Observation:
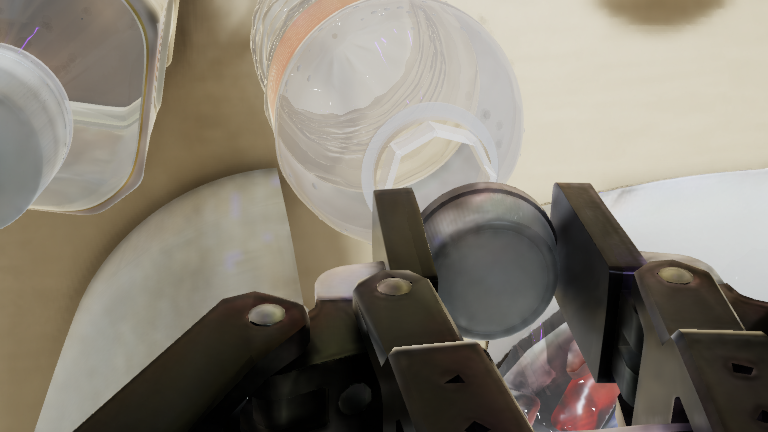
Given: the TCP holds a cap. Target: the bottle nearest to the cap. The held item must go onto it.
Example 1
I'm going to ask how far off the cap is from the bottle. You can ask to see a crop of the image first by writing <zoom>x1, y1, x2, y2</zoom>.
<zoom>320, 70, 640, 390</zoom>
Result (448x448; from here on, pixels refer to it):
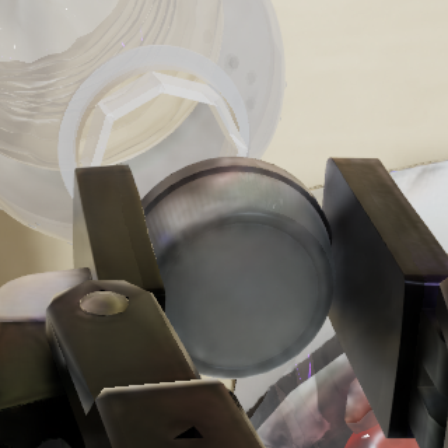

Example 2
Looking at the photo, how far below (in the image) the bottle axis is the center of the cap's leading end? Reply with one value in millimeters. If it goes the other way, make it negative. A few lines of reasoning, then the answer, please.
Leading end at (224, 257), bottle at (168, 162)
Gap along the axis ≈ 20.7 mm
Pushed straight on, it lands at (187, 205)
Its miss has a component of 44.0 px down in the image
Scale that way ≈ 6.21 px/mm
Offset = 44.0 / 6.21 = 7.1 mm
So: 7.1

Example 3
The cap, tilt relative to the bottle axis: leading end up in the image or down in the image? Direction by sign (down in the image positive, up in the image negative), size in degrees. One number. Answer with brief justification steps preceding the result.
Leading end at (224, 257)
10 mm back along its center line: (238, 291)
If it were straight, that would be at (245, 286)
The difference has a component of 5.1 px down in the image
At about 7.0 px/mm, that's 5.1 / 7.0 = 0.7 mm
Its rear end leans asin(0.7 / 10) = 4° that way, so its leading end points up in the image
So: -4

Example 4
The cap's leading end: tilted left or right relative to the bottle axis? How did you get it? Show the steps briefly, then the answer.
Leading end at (224, 257)
10 mm back along its center line: (238, 291)
If it were straight, that would be at (245, 286)
The difference has a component of 6.8 px left
At about 7.42 px/mm, that's 6.8 / 7.42 = 0.9 mm
Its rear end leans asin(0.9 / 10) = 5° that way, so its leading end points right
So: right

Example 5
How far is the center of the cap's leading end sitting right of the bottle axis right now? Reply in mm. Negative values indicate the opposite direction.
3.2

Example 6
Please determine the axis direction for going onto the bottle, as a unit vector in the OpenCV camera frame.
[-0.17, -0.35, 0.92]

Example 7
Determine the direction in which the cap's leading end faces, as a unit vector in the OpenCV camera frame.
[-0.08, -0.42, 0.91]

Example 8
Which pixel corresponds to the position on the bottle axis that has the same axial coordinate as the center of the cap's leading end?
(203, 210)

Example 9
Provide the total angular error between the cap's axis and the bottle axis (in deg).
7°
